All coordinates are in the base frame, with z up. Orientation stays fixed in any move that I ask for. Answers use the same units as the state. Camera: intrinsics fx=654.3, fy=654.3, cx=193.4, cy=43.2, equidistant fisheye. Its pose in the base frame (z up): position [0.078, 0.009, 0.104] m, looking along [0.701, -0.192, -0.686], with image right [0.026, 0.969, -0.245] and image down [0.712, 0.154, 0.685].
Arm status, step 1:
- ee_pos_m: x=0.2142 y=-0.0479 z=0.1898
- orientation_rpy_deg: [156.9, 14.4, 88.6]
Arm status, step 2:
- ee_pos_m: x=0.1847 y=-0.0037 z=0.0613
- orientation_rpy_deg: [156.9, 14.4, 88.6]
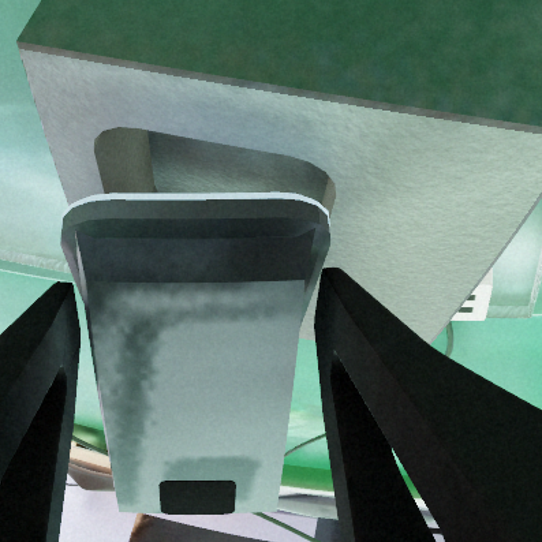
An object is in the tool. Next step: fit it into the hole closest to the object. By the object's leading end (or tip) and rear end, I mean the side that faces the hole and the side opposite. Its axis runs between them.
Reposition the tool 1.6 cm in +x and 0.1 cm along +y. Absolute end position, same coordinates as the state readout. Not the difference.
x=0.2007 y=-0.0027 z=0.0613
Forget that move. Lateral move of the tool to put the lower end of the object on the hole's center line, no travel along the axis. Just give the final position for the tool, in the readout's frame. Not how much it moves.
x=0.1880 y=-0.0032 z=0.0613
